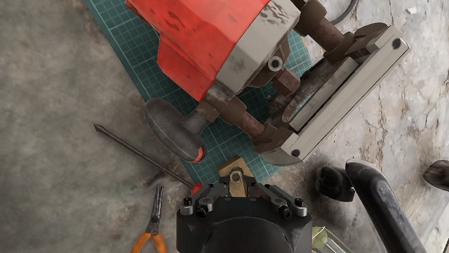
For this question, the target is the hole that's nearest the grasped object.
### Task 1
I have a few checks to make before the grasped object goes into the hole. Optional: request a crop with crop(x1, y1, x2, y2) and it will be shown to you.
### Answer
crop(190, 130, 290, 230)
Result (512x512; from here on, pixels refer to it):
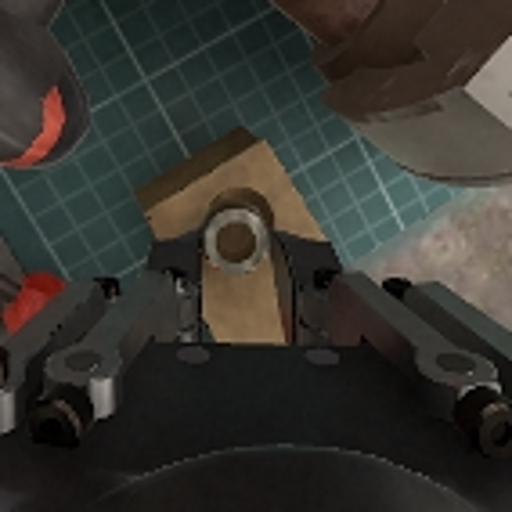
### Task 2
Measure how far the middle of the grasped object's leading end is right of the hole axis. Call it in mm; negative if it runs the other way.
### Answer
-2.5
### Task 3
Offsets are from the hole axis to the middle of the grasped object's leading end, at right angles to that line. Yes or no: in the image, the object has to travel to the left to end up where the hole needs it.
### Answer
No
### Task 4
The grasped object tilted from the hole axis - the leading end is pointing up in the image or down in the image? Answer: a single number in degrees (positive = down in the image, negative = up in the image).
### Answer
-6
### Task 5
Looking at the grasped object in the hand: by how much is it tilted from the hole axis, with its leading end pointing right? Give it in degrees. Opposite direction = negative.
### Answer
3
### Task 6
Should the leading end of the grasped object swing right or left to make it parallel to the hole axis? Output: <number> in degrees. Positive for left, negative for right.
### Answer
3
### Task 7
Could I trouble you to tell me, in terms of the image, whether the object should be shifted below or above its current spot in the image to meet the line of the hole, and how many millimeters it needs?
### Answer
Above, 2.4 mm
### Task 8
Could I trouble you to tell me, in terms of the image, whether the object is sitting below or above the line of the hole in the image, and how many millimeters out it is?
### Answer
Below, 2.4 mm
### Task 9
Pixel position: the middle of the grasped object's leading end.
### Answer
(233, 233)
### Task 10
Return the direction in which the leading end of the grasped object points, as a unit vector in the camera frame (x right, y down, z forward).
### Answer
[0.02, 0.12, 0.99]
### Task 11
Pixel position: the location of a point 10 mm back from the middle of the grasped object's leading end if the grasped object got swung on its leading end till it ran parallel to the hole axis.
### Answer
(237, 236)
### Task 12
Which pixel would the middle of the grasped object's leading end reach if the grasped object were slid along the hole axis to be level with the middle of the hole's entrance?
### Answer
(231, 231)
